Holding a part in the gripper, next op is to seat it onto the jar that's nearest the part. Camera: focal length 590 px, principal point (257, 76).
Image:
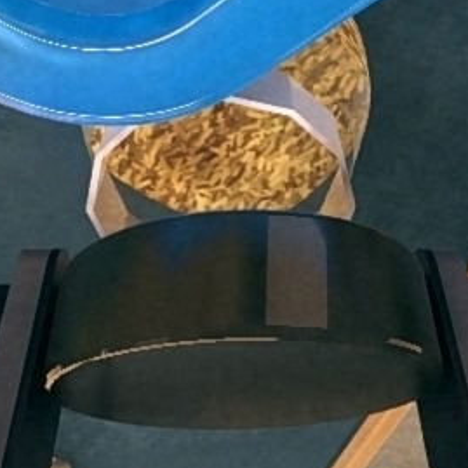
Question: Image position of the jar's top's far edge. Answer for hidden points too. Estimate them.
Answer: (221, 299)

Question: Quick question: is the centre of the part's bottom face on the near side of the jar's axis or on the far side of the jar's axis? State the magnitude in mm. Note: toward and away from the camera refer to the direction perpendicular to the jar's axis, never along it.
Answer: 0.5 mm to the near side

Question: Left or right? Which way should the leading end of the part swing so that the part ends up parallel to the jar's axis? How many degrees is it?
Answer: 1° right

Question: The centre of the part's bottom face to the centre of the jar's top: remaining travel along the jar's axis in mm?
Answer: 21.6 mm

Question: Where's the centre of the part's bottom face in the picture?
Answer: (243, 288)

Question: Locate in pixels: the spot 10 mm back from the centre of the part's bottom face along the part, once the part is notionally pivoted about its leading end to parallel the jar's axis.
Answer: (243, 336)

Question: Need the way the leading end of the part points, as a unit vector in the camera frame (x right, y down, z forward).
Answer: [-0.03, -0.77, 0.64]

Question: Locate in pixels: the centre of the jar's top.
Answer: (221, 208)

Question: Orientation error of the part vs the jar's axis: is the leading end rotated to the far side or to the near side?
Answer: near side

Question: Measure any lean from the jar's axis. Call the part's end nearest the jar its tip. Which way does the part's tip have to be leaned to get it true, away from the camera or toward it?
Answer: Away

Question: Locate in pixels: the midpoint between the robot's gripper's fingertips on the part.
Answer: (243, 274)

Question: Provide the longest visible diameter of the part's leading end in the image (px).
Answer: 359

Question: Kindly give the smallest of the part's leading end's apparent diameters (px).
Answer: 133

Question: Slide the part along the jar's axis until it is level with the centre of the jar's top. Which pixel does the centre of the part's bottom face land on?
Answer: (243, 207)

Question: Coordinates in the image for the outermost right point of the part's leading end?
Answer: (416, 285)

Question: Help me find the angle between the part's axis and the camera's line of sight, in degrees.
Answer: 70

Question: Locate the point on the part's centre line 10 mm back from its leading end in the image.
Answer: (244, 346)

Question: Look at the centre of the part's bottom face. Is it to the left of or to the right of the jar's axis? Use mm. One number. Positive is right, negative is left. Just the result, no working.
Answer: +4.6

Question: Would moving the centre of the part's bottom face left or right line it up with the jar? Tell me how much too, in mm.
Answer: 4.6 mm left
